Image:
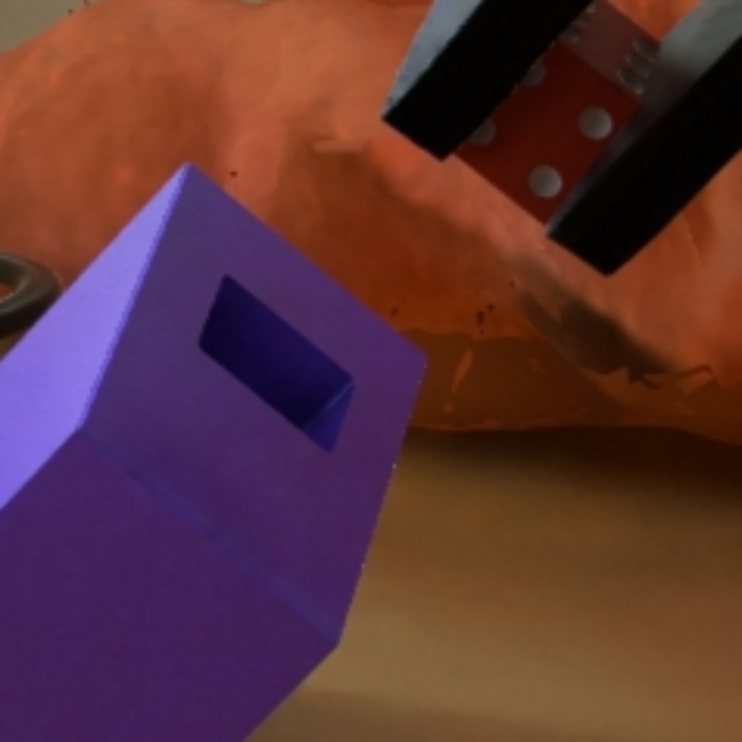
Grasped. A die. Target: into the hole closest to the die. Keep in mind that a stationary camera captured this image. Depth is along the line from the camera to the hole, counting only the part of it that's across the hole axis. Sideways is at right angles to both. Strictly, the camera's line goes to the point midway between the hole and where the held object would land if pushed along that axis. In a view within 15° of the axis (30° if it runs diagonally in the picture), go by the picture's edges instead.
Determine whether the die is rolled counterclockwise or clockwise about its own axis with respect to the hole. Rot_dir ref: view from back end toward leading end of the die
clockwise
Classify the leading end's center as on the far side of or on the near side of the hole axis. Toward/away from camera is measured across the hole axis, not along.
far side
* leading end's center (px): (507, 156)
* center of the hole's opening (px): (277, 363)
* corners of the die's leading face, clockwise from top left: (460, 74), (589, 176), (555, 239), (423, 135)
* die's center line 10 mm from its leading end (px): (575, 76)
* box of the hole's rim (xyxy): [196, 271, 356, 456]
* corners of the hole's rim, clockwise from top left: (224, 271), (356, 379), (331, 456), (196, 345)
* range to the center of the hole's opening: 56.9 cm
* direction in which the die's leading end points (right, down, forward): [-0.55, 0.68, 0.48]
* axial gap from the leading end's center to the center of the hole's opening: 2.7 cm
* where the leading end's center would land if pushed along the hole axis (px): (311, 359)
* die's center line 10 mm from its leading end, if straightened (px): (581, 79)
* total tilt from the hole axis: 4°
